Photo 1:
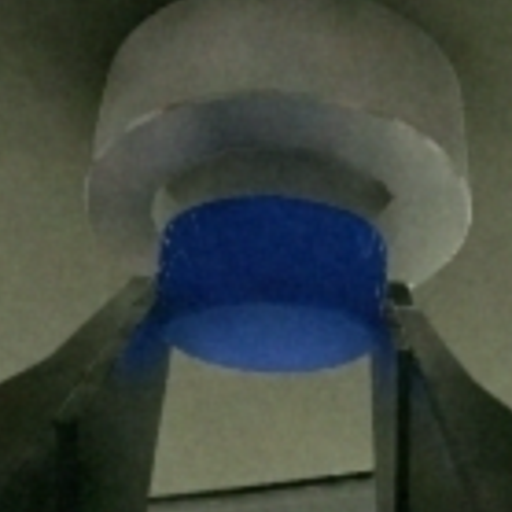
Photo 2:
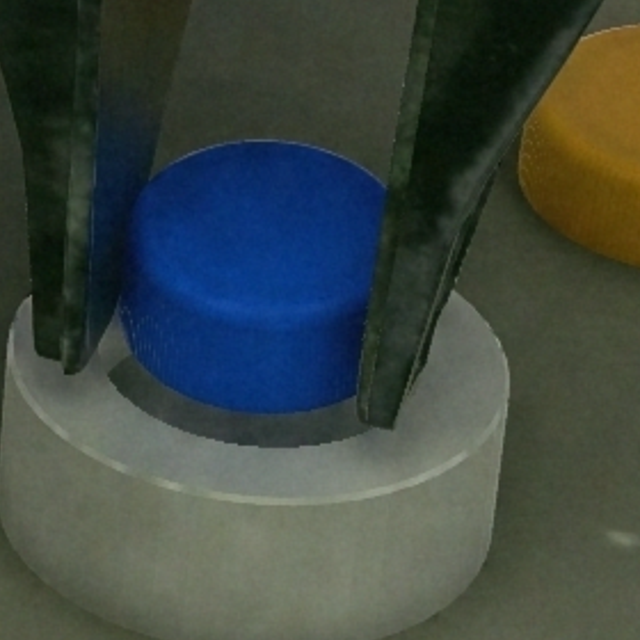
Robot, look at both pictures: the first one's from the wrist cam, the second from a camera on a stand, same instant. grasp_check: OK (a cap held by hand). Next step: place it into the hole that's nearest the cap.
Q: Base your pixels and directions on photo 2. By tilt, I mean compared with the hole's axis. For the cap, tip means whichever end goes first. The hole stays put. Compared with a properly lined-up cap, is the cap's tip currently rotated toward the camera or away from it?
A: The tip is rotated 8° away from the camera.
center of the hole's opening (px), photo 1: (276, 223)
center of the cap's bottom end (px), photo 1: (273, 249)
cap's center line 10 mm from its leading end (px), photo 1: (270, 317)
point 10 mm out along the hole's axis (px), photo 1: (272, 284)
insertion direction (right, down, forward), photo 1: [0.03, -0.78, 0.63]
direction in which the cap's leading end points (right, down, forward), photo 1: [0.03, -0.86, 0.52]
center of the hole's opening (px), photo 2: (260, 356)
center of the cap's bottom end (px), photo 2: (263, 317)
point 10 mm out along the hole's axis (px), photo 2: (267, 278)
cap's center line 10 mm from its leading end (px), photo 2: (268, 247)
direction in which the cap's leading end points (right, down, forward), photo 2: [-0.07, 0.77, 0.64]
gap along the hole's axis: 4.6 mm
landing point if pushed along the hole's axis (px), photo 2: (260, 353)
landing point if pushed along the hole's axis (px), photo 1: (275, 221)
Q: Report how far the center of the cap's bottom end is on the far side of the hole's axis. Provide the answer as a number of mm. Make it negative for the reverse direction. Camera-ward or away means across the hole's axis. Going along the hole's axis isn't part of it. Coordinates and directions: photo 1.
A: -0.5
